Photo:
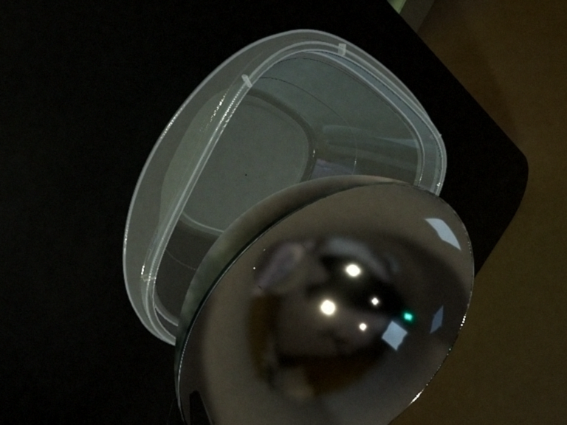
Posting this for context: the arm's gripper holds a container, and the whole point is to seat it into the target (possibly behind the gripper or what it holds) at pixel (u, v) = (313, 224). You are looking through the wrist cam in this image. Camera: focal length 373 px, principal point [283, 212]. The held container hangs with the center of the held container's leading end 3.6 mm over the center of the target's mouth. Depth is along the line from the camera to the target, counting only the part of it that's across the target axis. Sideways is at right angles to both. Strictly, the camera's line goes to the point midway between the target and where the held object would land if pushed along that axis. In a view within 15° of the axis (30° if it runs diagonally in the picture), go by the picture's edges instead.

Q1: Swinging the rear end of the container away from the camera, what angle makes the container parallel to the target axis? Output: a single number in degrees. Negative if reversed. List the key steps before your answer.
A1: Leading end at [281, 266]
50 mm back along its center line: [335, 327]
If it were straight, that would be at [346, 332]
The difference has a component of 10.3 px toward the camera
At about 1.35 px/mm, that's 10.3 / 1.35 = 7.6 mm
Its rear end leans asin(7.6 / 50) = 9° that way, so its leading end points away from the camera
Answer: 9
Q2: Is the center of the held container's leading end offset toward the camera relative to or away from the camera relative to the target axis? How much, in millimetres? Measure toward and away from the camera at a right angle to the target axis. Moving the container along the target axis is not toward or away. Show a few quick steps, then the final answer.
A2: Leading end at [281, 266], target at [313, 224]
Gap along the axis ≈ 3.6 mm
Pushed straight in, it lands at [278, 262]
Its miss has a component of 1.4 px toward the camera
Scale that way ≈ 1.36 px/mm
Offset = 1.4 / 1.36 = 1.0 mm
Answer: 1.0 mm toward
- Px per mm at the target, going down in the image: 2.0
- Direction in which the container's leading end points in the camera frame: [-0.42, -0.35, 0.84]
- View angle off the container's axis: 39 degrees
